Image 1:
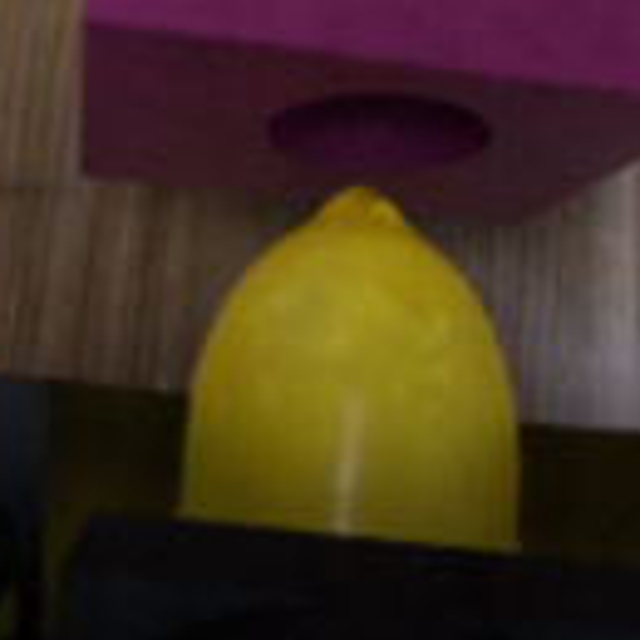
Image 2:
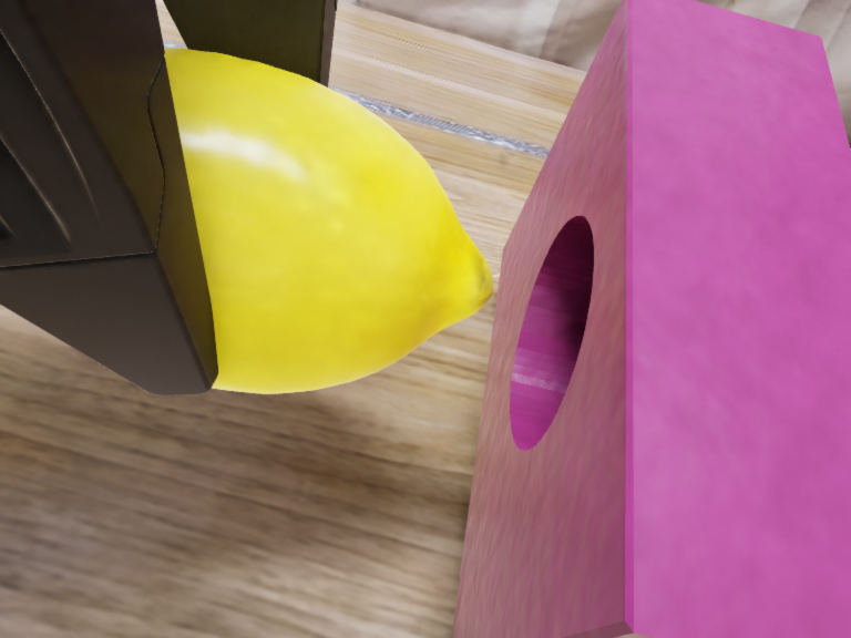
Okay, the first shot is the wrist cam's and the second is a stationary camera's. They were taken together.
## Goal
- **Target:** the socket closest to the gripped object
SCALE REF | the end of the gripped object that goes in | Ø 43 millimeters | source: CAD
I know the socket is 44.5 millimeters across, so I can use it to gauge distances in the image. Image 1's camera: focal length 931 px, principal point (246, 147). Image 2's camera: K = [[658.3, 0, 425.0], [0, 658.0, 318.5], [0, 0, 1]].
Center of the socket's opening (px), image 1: (377, 137)
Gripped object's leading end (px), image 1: (361, 186)
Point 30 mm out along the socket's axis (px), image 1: (374, 285)
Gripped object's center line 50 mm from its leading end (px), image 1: (347, 459)
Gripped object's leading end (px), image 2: (493, 290)
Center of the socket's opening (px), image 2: (546, 332)
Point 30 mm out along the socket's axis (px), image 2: (389, 293)
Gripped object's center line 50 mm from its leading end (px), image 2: (226, 226)
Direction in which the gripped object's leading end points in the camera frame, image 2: [0.97, 0.23, 0.03]
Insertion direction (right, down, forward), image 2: [0.97, 0.24, 0.07]
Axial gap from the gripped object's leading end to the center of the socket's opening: 11.6 mm
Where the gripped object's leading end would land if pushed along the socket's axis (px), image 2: (553, 306)
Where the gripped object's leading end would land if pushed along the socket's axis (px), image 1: (362, 129)
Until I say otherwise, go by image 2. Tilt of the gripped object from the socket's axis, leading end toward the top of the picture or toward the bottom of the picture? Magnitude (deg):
0 degrees
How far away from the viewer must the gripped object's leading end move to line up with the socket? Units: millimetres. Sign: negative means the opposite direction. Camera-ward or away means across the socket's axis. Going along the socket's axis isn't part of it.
0.3
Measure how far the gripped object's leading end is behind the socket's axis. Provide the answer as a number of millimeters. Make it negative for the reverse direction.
-0.3
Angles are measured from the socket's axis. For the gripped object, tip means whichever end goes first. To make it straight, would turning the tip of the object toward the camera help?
No
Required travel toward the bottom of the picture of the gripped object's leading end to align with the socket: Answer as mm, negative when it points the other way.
5.1
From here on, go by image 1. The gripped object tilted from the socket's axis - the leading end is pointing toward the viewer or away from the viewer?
Toward
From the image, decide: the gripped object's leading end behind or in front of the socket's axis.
In front
